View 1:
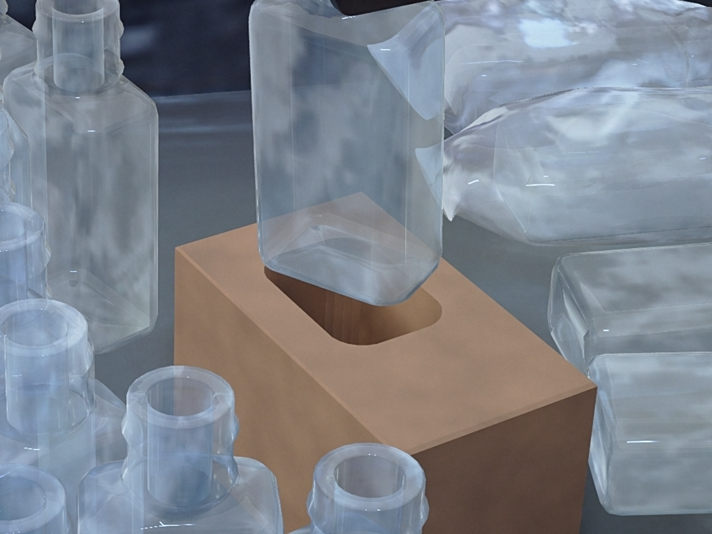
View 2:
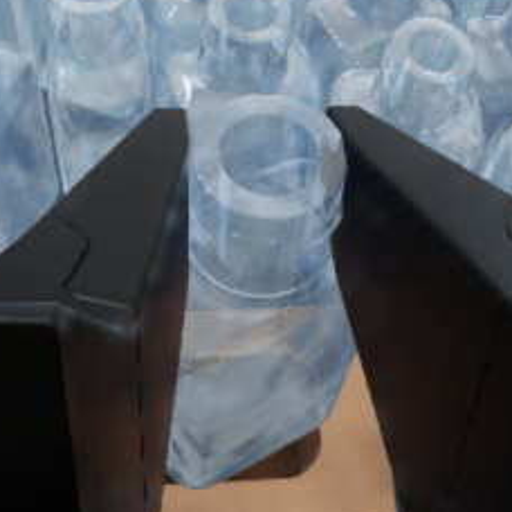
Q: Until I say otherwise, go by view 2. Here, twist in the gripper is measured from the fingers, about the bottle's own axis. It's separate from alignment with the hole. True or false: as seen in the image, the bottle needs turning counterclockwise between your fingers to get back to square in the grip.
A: False
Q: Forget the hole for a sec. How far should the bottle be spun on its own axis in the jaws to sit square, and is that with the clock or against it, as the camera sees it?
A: 28 degrees with the clock
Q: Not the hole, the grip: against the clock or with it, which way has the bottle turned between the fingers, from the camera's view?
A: against
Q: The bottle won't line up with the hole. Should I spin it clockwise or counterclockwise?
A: Spin it 26° clockwise.
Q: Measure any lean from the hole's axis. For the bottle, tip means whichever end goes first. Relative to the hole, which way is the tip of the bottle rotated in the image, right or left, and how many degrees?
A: Right, 2 degrees
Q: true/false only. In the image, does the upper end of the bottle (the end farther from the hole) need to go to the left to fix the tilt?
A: false
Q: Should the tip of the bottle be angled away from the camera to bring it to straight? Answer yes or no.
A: yes
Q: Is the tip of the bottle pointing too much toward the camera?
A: Yes
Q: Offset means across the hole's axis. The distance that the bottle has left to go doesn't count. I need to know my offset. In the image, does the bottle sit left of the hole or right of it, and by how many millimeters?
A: Right of it, 2 mm
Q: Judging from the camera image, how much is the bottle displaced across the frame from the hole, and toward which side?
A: 2 mm toward the right
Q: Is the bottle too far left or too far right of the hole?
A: right
